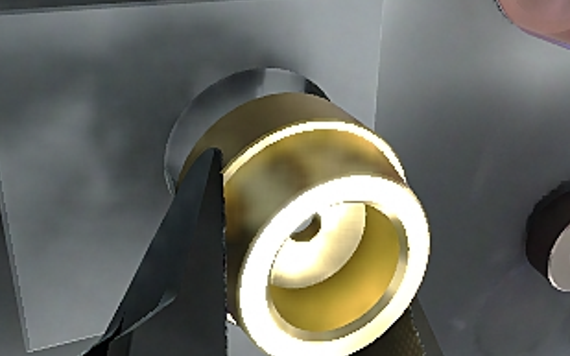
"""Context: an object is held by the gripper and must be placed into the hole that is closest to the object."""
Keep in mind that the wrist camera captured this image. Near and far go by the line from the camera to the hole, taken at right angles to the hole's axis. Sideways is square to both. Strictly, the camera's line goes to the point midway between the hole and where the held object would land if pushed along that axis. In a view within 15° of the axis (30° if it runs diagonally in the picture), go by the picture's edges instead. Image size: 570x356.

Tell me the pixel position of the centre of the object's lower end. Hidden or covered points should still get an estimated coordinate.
x=277, y=190
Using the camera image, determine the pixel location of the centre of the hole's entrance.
x=257, y=154
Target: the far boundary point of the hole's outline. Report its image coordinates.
x=294, y=215
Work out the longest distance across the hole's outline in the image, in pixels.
185
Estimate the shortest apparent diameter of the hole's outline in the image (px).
154
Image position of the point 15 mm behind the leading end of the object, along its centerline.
x=308, y=231
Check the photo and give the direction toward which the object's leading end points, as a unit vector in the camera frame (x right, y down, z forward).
[-0.37, -0.25, 0.89]
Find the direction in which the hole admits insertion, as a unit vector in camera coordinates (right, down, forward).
[-0.34, -0.32, 0.89]
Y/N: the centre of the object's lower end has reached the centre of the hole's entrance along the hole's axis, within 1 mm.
no
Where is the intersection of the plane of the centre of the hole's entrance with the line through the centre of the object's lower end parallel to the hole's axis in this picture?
x=249, y=145
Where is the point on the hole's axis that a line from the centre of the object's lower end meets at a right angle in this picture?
x=285, y=199
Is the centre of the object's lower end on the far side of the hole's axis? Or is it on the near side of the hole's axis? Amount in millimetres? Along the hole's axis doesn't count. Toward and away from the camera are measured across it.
3.0 mm to the near side
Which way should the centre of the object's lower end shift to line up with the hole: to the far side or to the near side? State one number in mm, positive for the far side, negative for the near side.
3.0
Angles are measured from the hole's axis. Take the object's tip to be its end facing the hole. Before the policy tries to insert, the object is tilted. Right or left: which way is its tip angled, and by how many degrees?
Left, 3.5 degrees
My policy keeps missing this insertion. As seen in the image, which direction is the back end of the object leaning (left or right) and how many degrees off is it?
Right, 3.5 degrees
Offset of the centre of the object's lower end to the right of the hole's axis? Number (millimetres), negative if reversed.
-0.3
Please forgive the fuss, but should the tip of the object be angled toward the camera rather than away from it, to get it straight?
Yes
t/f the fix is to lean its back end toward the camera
false
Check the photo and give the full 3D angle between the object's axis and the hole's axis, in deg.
4.4
